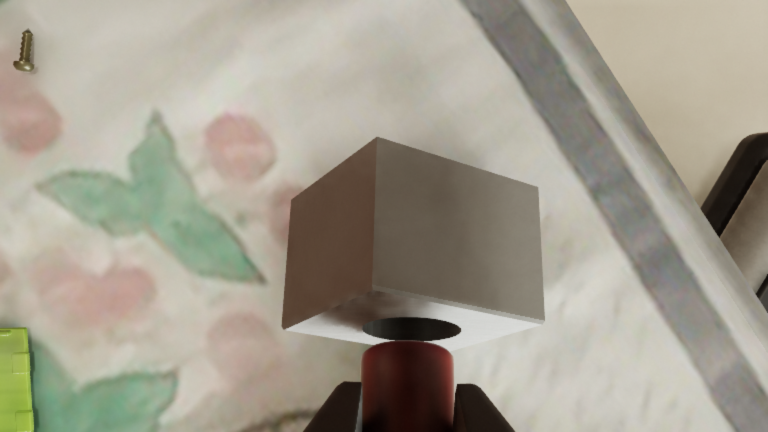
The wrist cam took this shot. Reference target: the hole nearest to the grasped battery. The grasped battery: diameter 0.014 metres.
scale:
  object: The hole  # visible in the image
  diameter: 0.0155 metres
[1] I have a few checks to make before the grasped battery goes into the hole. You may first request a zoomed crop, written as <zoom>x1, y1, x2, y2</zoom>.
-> <zoom>290, 232, 490, 432</zoom>
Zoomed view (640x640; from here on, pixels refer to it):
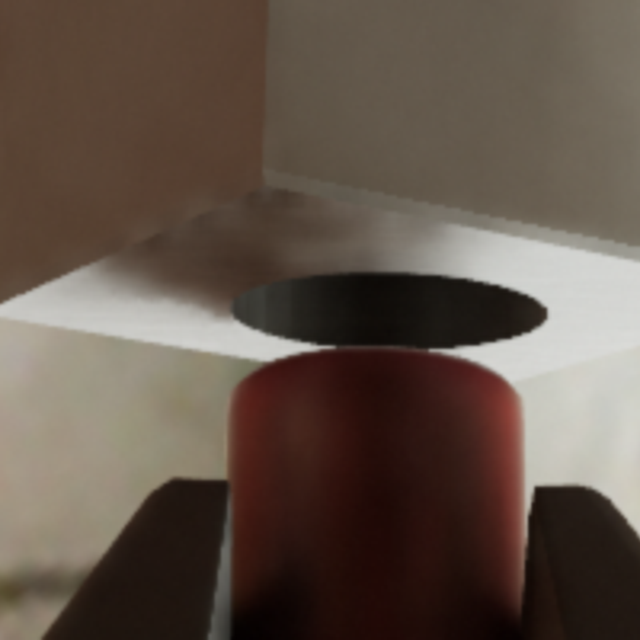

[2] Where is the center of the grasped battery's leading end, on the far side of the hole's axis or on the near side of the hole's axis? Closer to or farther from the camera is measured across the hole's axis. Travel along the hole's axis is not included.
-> Near side

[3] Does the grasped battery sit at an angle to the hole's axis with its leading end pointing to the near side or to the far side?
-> Far side

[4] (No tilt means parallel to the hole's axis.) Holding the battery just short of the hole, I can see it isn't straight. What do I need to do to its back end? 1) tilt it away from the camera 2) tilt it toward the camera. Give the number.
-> 1

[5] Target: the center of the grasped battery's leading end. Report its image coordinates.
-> (375, 367)

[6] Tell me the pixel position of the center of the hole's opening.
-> (388, 313)

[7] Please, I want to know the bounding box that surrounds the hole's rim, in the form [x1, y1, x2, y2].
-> [230, 272, 548, 350]

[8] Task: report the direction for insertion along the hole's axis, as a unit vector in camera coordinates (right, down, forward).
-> [0.03, -0.93, 0.38]

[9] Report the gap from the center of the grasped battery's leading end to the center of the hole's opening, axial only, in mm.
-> 3.0 mm

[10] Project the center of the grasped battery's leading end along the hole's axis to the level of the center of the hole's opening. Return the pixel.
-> (376, 305)
